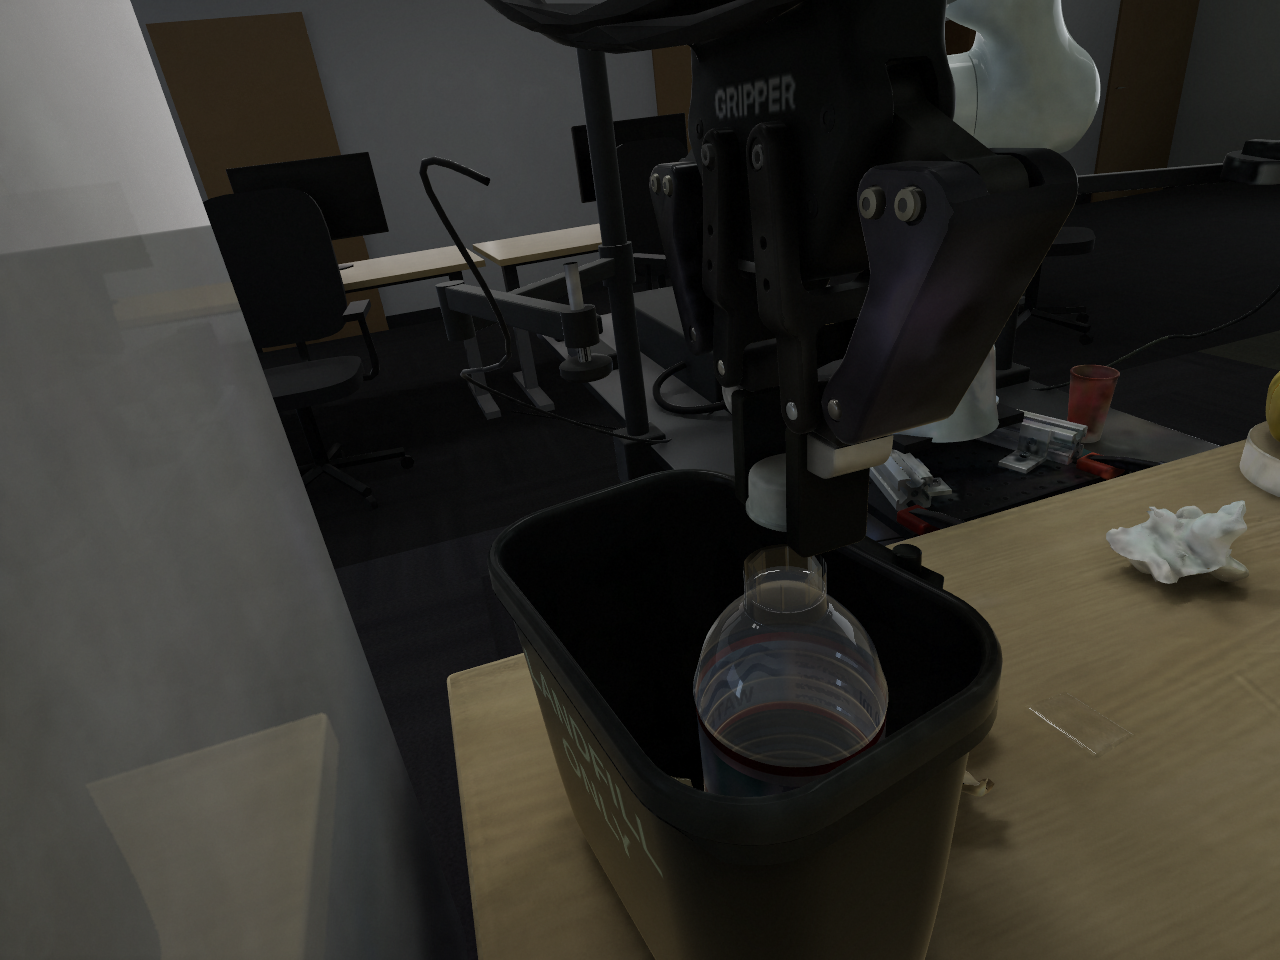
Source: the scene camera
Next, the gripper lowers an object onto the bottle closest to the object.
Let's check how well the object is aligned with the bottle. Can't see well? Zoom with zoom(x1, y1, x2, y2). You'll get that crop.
zoom(720, 460, 870, 610)
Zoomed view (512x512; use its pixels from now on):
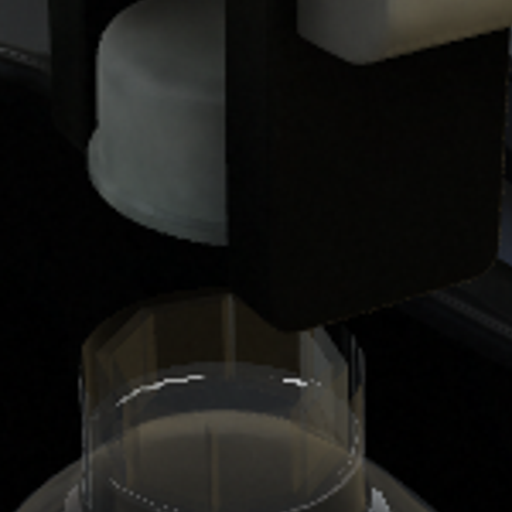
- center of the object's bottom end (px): (258, 163)
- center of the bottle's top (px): (219, 358)
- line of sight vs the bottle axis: 56.4°
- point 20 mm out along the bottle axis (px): (214, 164)
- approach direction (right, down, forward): [0.11, 0.89, 0.44]
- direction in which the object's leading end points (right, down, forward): [0.10, 0.89, 0.44]
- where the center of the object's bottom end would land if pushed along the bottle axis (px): (262, 350)
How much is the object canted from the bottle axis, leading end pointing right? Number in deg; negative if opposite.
-1.0
